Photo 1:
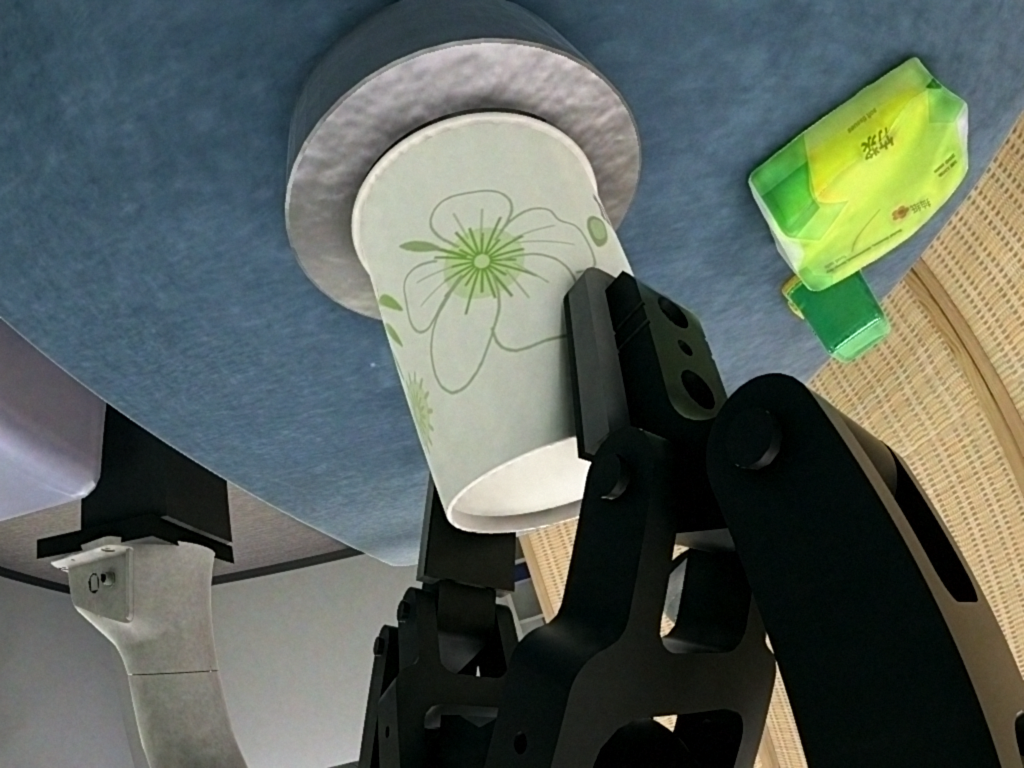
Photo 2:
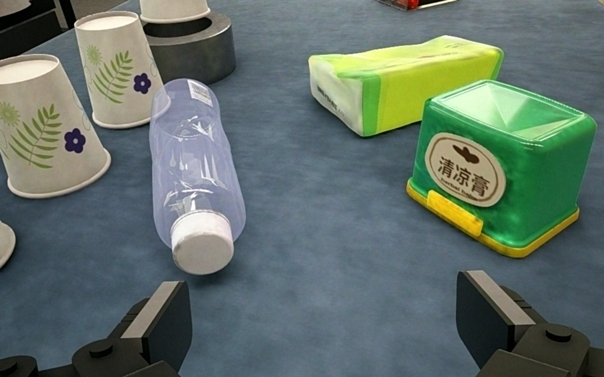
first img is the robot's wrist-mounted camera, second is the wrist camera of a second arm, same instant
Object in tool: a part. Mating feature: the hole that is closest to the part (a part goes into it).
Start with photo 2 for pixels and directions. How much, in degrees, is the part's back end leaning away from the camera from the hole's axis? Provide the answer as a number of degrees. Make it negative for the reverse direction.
4
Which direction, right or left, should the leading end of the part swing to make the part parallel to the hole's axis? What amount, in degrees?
right, 1°
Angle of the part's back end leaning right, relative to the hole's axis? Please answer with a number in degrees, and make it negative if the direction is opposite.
1
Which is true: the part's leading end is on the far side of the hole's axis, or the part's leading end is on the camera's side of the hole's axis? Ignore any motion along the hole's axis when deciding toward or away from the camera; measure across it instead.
far side
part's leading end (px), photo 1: (476, 223)
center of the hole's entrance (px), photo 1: (474, 212)
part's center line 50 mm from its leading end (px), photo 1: (523, 353)
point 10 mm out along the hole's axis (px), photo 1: (482, 233)
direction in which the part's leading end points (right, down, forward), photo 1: [-0.27, -0.82, 0.51]
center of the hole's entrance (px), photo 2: (176, 25)
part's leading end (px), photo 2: (174, 15)
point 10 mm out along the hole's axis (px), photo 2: (174, 16)
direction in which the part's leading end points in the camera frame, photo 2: [0.05, 0.84, 0.54]
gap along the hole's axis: 9.4 mm
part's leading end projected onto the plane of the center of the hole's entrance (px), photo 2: (176, 24)
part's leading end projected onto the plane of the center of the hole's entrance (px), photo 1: (469, 204)
